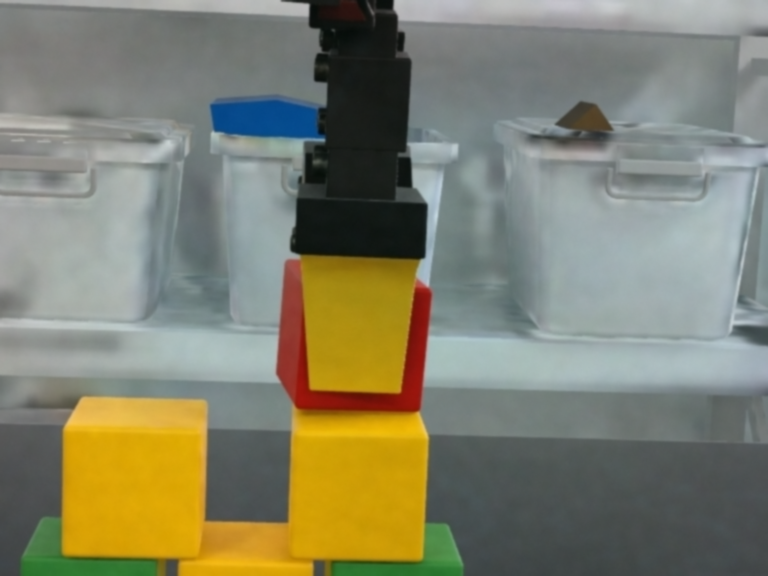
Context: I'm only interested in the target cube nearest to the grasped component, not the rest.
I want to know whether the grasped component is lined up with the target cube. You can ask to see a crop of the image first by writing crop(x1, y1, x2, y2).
crop(230, 260, 510, 540)
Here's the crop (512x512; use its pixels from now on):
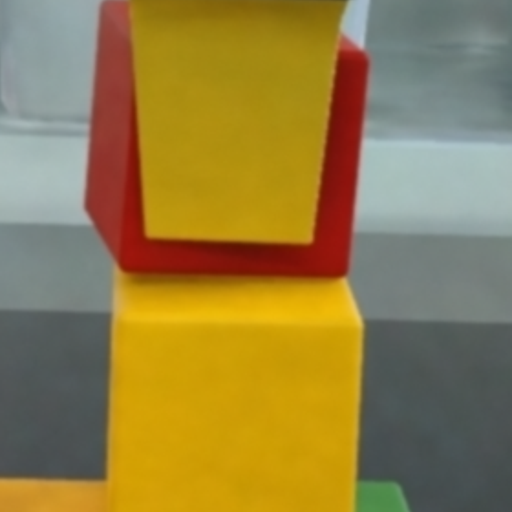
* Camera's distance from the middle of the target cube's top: 35.8 cm
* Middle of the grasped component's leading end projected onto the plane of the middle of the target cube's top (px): (211, 257)

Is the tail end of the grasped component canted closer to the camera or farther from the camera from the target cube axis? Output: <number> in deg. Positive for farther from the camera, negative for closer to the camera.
-3

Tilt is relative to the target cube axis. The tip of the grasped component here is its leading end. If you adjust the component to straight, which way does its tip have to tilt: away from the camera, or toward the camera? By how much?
Toward the camera, 3 degrees
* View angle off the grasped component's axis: 75 deg

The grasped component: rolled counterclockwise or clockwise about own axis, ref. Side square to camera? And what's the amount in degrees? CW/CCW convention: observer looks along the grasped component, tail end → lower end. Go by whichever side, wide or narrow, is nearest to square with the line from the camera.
13 deg counterclockwise
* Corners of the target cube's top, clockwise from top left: (113, 256), (343, 262), (365, 319), (115, 313)
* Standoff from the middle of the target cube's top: 2 mm
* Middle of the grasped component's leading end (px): (212, 245)
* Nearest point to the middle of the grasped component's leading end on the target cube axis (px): (235, 273)
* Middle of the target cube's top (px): (234, 286)
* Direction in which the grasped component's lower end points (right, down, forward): [-0.09, 0.98, 0.20]
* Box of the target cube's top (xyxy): [113, 256, 365, 319]

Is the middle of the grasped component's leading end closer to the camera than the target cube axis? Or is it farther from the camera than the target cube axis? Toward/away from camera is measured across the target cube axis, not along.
Farther

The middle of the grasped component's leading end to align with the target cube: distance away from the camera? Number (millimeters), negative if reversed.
-16

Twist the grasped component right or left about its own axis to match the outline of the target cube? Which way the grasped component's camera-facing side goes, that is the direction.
Left

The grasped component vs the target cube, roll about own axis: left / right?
Right

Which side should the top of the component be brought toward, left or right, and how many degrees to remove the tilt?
Left, 3°
